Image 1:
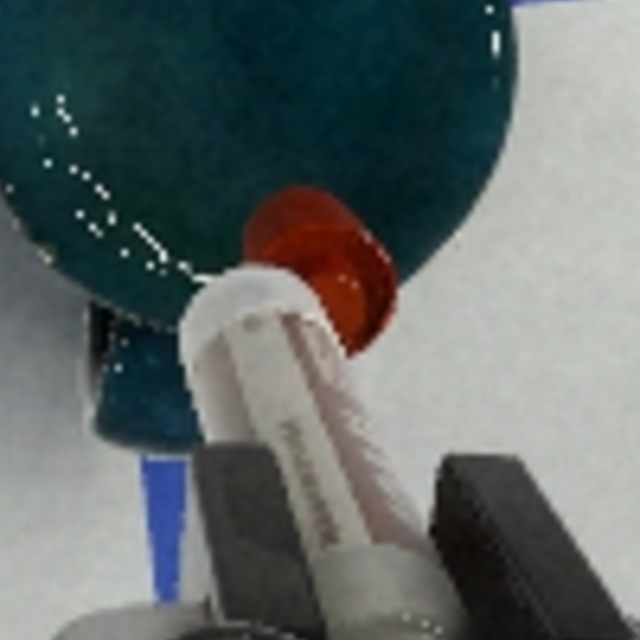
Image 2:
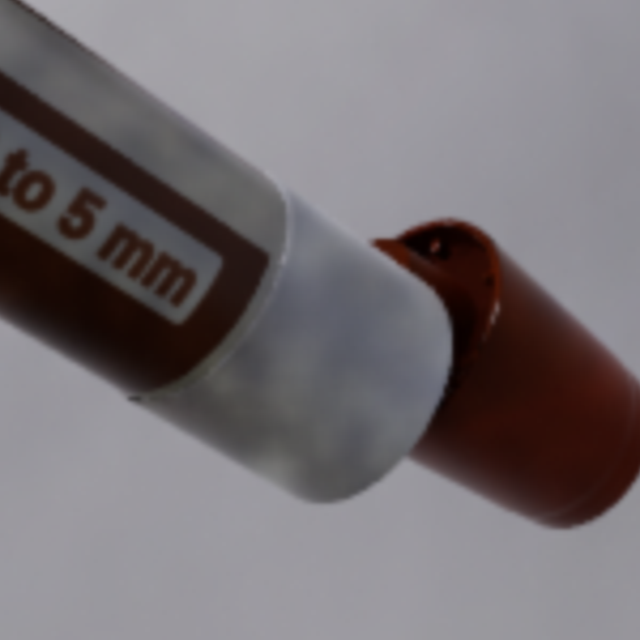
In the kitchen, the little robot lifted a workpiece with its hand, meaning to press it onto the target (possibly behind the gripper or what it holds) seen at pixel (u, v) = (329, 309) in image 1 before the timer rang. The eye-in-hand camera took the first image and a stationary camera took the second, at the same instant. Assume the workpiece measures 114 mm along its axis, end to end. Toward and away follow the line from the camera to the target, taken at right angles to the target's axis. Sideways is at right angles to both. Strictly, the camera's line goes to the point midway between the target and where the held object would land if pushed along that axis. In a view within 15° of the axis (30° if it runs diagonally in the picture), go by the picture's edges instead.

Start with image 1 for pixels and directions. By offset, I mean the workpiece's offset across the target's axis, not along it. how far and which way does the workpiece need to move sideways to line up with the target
9.5 mm right

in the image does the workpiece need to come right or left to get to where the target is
right

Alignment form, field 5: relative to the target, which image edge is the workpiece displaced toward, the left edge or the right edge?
Left edge
